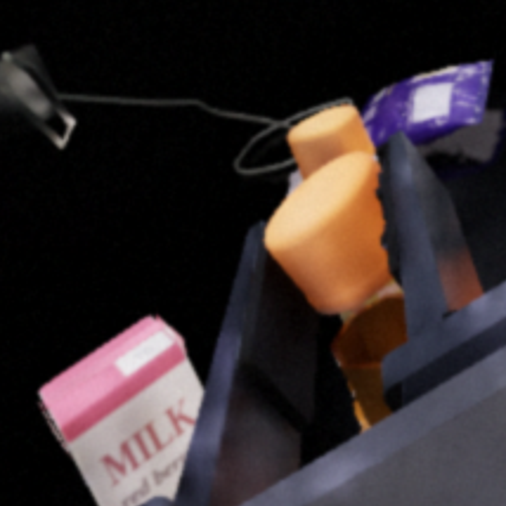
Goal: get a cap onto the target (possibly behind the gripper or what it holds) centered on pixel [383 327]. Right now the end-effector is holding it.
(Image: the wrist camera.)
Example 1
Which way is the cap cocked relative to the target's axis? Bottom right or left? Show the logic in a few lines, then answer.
Bottom at (367, 258)
10 mm back along its center line: (340, 226)
If it were straight, that would be at (351, 220)
The difference has a component of 12.0 px left
At about 4.57 px/mm, that's 12.0 / 4.57 = 2.6 mm
Its upper end leans asin(2.6 / 10) = 15° that way, so its bottom points right
Answer: right
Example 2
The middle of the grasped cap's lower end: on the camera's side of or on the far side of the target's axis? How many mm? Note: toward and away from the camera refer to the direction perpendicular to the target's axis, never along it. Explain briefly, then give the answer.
Bottom at (367, 258), target at (383, 327)
Gap along the axis ≈ 13.3 mm
Pushed straight on, it lands at (389, 309)
Its miss has a component of 14.2 px away from the camera
Scale that way ≈ 2.42 px/mm
Offset = 14.2 / 2.42 = 5.9 mm
Answer: 5.9 mm to the far side
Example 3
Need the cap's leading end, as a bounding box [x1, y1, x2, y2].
[312, 208, 423, 314]
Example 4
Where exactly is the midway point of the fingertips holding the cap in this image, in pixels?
(348, 212)
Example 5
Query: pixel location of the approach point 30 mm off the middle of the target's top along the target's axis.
(332, 209)
